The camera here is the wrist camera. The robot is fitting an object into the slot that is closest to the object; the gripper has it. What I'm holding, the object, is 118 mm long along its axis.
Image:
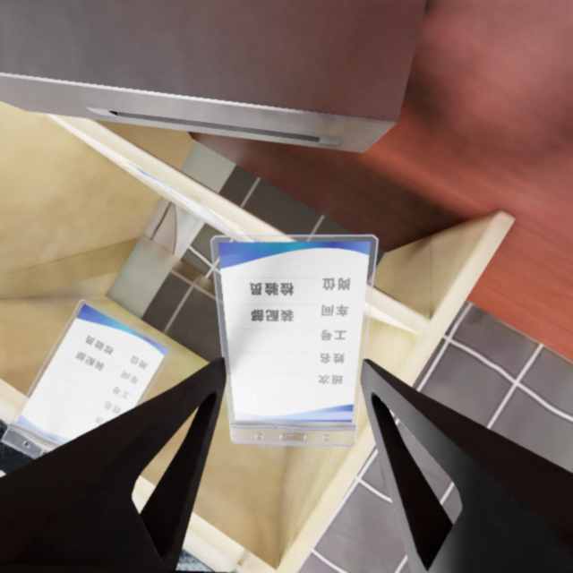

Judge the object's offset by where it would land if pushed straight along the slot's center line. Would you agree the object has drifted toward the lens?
Yes
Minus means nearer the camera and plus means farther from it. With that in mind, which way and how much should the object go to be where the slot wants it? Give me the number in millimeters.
+5.0 mm
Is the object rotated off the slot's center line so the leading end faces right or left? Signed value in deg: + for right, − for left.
-7
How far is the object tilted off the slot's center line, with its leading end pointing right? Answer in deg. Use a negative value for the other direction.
-7
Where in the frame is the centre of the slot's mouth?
(216, 126)
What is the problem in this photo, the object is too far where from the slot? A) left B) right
B
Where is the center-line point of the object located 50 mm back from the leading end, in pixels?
(293, 341)
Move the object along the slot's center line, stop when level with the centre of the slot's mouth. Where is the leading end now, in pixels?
(305, 137)
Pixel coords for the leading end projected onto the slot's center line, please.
(214, 225)
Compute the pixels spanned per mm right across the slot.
2.9
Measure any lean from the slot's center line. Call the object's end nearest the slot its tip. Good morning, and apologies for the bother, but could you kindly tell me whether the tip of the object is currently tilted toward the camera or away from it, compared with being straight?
Away
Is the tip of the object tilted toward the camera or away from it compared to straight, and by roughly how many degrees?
Away from the camera, 3°
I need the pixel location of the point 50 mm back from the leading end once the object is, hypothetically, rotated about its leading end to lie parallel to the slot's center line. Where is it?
(280, 338)
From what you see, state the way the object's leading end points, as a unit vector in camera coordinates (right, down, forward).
[-0.01, -0.96, -0.29]
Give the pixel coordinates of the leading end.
(293, 234)
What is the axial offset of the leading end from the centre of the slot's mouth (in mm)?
34.8 mm
